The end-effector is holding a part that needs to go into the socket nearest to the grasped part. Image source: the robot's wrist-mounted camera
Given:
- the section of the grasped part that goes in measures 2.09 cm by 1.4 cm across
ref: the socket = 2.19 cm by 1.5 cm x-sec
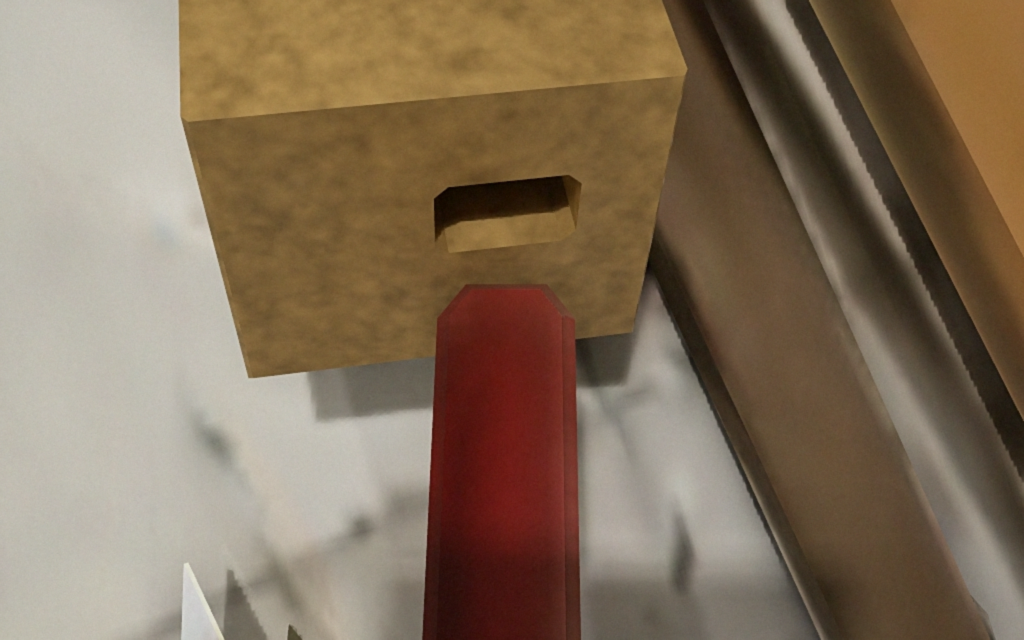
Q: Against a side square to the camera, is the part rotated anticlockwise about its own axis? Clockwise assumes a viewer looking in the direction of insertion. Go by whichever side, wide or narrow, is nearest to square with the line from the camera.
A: Yes

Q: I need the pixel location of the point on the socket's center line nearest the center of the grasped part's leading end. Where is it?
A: [513, 243]

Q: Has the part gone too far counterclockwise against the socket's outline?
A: Yes

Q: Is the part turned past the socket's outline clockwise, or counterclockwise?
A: counterclockwise

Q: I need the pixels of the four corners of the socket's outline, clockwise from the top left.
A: [433, 188], [583, 173], [574, 239], [435, 254]

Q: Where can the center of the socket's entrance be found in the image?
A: [507, 214]

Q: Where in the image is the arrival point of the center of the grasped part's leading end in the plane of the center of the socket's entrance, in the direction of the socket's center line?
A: [501, 272]

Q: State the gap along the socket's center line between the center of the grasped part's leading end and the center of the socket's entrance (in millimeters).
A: 5.6 mm

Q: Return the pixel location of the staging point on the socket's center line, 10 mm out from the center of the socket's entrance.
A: [518, 266]

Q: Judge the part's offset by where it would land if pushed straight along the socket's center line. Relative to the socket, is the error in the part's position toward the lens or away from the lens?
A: Away from the lens

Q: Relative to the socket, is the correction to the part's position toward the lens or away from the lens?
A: Toward the lens

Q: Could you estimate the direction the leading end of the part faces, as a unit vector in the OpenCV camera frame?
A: [0.02, -0.87, 0.50]

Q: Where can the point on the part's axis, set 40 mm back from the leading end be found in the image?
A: [501, 547]

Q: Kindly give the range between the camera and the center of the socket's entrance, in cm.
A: 17.9 cm

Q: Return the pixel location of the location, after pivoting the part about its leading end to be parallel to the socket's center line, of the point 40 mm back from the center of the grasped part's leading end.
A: [556, 532]

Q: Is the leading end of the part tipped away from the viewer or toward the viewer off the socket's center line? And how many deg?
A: Toward, 4°

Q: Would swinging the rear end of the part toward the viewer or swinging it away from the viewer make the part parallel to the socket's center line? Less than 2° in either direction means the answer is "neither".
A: Toward

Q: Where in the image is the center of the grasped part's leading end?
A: [507, 300]

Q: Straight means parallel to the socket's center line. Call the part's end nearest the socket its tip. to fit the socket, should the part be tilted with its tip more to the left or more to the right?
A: left

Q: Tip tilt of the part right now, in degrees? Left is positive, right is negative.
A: -11°
